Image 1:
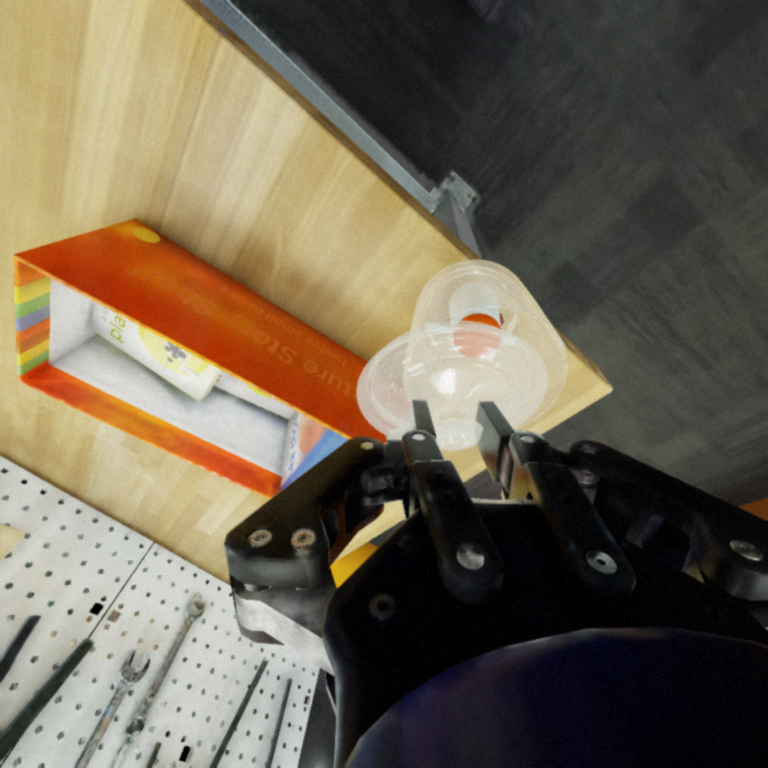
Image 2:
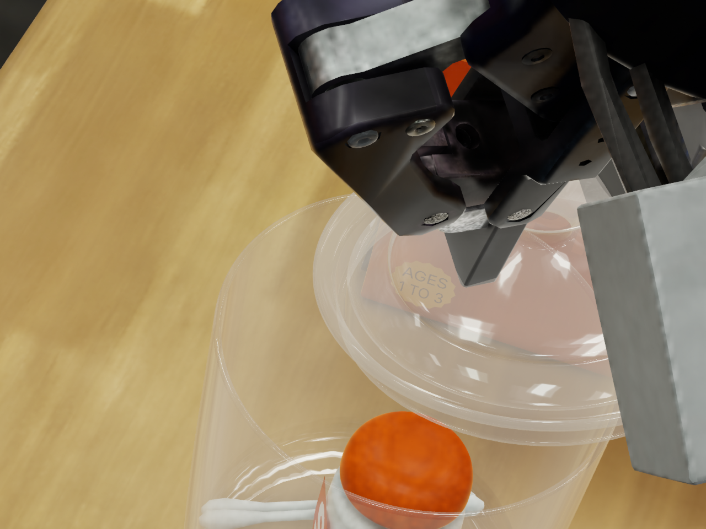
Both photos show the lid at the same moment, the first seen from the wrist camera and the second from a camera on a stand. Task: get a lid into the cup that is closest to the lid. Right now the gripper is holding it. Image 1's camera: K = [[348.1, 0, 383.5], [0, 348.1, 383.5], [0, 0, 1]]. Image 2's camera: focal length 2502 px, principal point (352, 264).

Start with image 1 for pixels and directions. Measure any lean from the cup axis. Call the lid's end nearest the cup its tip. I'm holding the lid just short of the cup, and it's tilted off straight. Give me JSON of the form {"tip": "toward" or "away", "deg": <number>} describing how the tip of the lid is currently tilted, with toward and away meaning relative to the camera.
{"tip": "toward", "deg": 13}
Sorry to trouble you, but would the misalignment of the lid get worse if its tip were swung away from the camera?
No
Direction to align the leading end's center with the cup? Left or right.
right
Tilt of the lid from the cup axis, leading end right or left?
left
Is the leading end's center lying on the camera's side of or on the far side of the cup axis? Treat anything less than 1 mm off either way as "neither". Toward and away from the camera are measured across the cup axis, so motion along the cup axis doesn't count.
camera's side
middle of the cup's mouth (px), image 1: (482, 379)
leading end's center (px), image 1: (447, 383)
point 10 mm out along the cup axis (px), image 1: (484, 390)
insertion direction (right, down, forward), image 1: [0.12, -0.59, 0.80]
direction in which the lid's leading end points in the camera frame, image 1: [0.03, -0.75, 0.66]
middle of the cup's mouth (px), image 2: (421, 345)
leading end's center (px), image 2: (534, 312)
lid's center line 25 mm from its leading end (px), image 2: (542, 219)
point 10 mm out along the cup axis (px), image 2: (430, 316)
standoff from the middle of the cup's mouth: 14.5 mm
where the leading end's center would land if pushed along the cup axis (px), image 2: (519, 355)
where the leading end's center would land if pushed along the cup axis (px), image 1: (446, 367)
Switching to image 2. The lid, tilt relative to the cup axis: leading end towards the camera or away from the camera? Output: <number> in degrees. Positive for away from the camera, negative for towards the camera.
-7
